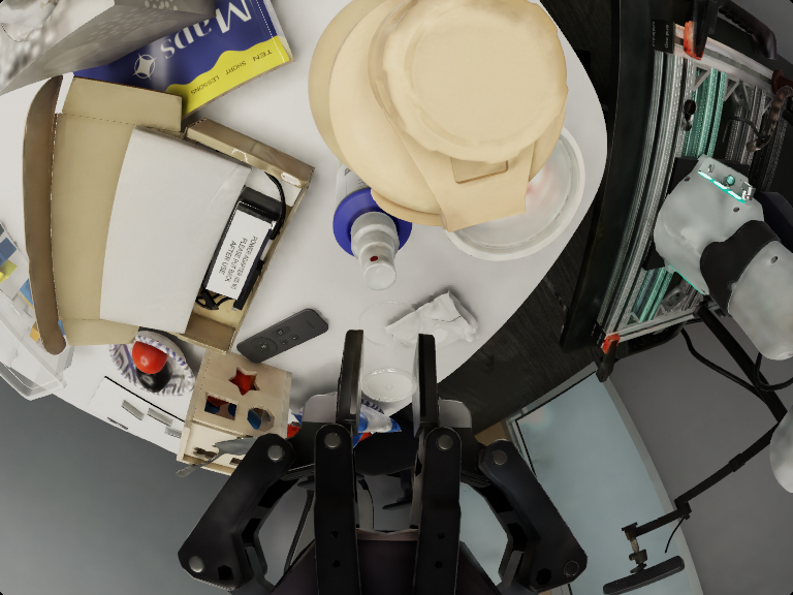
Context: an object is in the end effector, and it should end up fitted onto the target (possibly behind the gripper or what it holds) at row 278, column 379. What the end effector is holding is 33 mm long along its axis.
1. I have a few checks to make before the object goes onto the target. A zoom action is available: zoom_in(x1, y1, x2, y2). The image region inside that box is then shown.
zoom_in(270, 250, 450, 430)
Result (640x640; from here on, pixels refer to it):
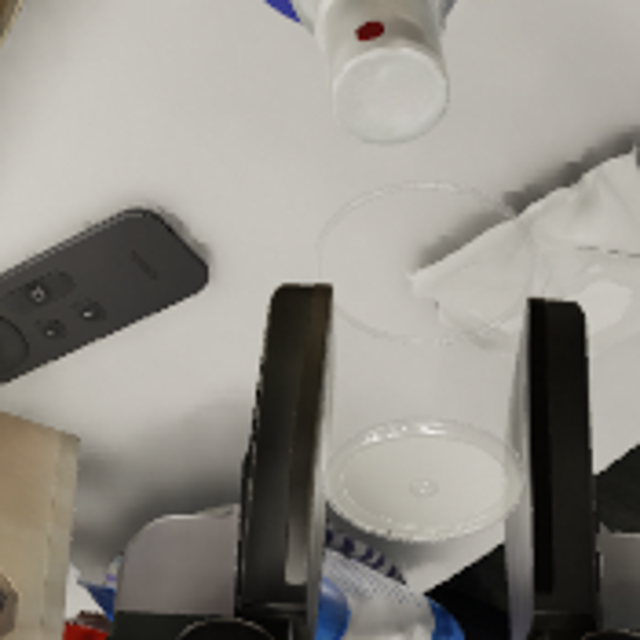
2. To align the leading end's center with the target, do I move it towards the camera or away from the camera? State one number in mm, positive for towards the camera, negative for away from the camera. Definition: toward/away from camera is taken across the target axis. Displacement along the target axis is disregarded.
0.5
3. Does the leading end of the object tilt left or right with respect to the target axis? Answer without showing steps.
Right
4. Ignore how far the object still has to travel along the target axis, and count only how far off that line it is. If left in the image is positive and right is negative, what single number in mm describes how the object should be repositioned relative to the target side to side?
+1.6 mm
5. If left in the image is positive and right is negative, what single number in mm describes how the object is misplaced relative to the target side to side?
-1.6 mm
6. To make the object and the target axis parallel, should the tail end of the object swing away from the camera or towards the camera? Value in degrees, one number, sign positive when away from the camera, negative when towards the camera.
2
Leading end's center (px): [425, 265]
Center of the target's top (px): [389, 99]
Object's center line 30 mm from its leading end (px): [423, 465]
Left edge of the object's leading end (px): [314, 272]
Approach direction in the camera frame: [-0.12, -0.65, 0.75]
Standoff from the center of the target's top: 32.9 mm
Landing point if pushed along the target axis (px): [401, 101]
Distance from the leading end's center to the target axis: 1.7 mm
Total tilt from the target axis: 6 deg
